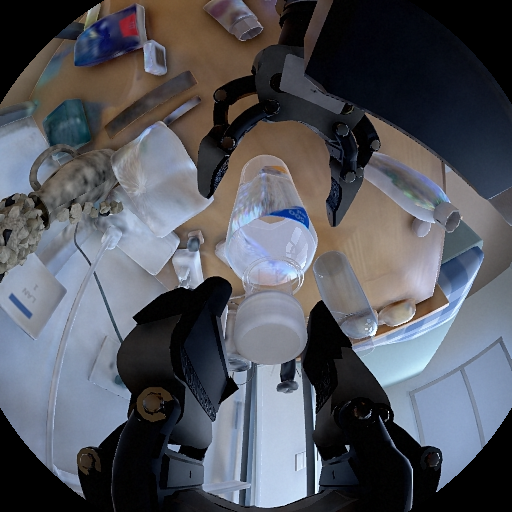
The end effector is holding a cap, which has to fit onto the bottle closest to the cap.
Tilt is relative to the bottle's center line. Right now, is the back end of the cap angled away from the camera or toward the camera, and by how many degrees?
Toward the camera, 15 degrees

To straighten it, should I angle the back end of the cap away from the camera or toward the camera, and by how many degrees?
Away from the camera, 15 degrees

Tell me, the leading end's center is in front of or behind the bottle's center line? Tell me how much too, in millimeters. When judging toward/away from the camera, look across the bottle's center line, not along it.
3 mm in front
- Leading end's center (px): (269, 316)
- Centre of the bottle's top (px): (269, 302)
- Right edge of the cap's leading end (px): (303, 314)
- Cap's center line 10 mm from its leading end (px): (270, 332)
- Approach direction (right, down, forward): [0.02, -0.62, 0.78]
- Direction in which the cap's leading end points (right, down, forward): [0.04, -0.40, 0.91]
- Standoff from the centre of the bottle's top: 10 mm
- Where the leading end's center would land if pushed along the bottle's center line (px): (269, 299)
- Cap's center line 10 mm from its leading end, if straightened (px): (270, 335)
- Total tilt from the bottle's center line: 15°
